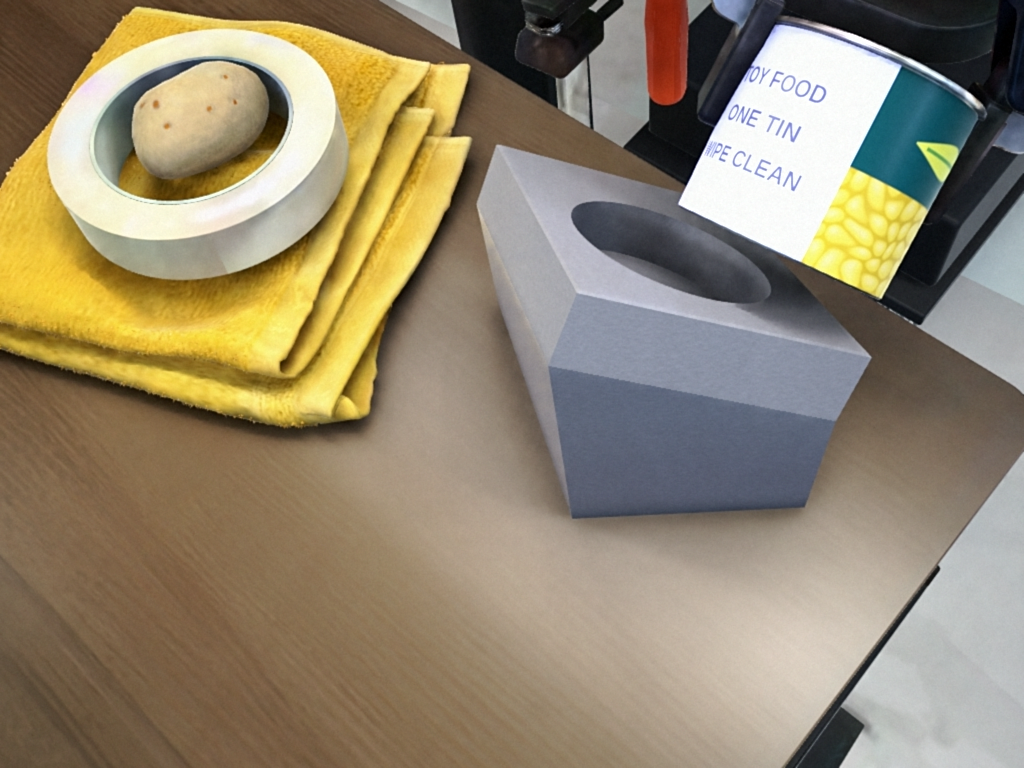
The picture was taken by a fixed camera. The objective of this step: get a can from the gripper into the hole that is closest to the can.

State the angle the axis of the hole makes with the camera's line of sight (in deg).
73

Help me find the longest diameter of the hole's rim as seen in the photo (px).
214

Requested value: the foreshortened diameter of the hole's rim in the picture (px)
65

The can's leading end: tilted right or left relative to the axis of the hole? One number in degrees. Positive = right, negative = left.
-2

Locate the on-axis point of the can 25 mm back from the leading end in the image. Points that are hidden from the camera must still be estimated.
(818, 172)

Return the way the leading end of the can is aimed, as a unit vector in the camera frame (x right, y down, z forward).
[-0.41, 0.89, 0.22]

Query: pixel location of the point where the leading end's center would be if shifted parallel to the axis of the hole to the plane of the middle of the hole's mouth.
(758, 291)

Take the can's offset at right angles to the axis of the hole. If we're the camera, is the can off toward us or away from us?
toward us

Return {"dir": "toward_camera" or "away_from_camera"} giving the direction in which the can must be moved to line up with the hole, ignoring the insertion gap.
{"dir": "away_from_camera"}

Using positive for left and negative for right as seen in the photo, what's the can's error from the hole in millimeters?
-28.3 mm

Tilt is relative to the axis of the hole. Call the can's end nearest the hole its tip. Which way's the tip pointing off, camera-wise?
Toward the camera.

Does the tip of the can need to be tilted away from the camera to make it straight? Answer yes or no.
yes

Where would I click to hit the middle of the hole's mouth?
(671, 249)

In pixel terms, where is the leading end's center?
(776, 252)

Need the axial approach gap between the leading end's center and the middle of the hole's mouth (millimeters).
12.7
